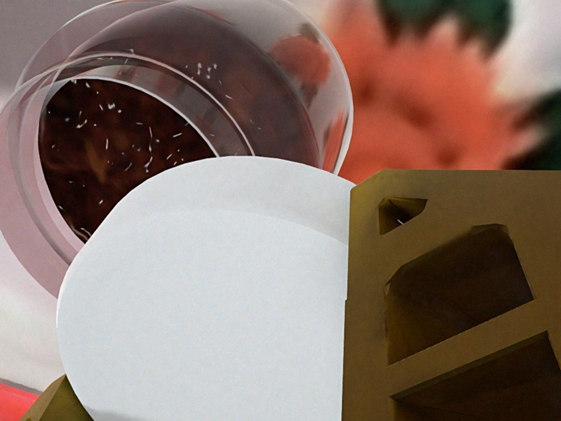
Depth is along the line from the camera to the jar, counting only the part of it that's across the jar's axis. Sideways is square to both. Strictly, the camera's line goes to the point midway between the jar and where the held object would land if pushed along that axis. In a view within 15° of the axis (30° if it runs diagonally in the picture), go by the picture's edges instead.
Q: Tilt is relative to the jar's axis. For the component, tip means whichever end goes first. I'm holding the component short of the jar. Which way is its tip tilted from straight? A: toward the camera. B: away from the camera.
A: A
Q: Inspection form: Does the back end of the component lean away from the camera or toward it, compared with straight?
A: The back end leans 2° away from the camera.
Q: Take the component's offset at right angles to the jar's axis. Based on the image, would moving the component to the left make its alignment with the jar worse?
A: No
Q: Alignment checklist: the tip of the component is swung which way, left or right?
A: left
